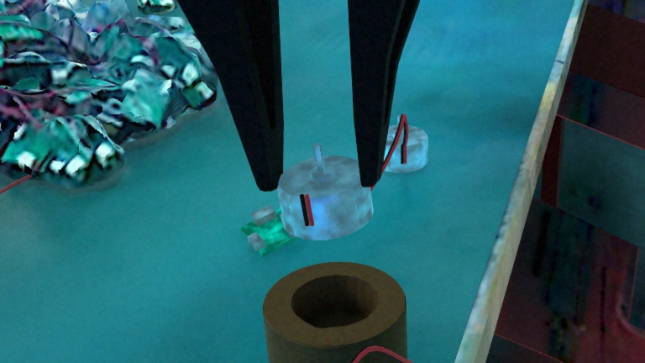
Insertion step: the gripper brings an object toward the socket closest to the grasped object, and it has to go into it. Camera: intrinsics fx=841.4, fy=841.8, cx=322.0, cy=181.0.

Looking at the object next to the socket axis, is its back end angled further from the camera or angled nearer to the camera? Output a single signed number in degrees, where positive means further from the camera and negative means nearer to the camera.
0
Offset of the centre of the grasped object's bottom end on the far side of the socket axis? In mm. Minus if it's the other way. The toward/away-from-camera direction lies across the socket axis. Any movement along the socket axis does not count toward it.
-0.3
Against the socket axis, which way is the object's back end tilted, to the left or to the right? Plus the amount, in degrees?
Left, 4 deg
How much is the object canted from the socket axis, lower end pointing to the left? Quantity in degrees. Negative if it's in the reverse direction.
-4
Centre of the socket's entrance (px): [334, 300]
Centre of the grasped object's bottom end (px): [328, 215]
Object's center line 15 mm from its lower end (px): [320, 165]
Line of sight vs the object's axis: 60 deg
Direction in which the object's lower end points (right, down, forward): [0.14, 0.87, 0.47]
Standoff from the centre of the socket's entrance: 27.6 mm
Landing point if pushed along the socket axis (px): [334, 301]
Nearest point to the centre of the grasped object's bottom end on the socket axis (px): [328, 215]
